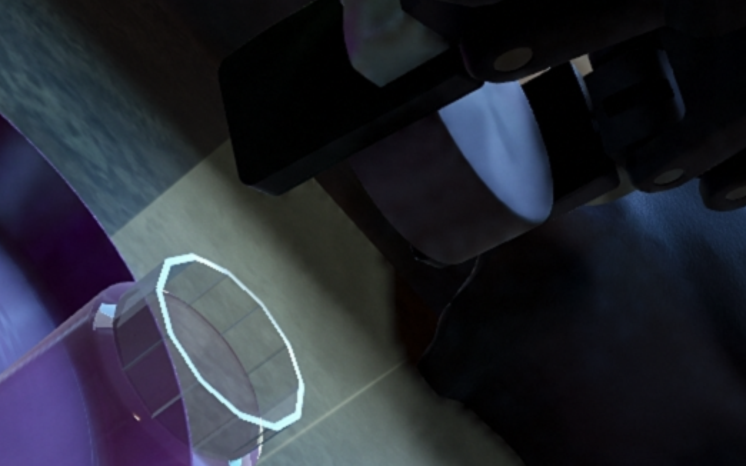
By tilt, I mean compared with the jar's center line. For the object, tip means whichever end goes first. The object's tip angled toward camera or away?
away

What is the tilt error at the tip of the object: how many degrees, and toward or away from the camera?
7° away from the camera

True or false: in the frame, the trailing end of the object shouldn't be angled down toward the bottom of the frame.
True

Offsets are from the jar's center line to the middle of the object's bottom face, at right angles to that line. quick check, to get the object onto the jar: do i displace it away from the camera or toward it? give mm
away from the camera, 6.4 mm

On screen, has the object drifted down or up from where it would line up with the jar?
Up
